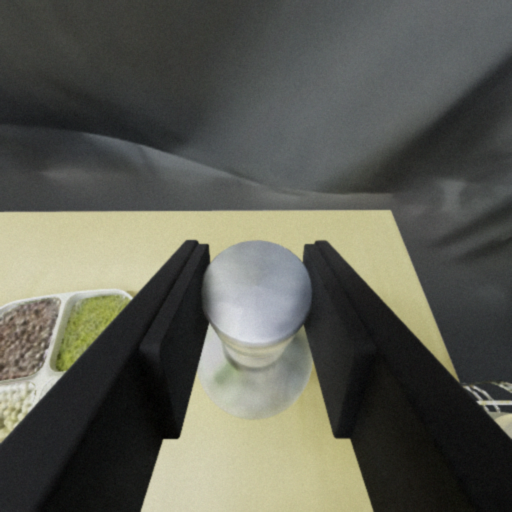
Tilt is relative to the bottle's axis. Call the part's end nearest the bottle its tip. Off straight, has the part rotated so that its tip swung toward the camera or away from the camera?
Away from the camera
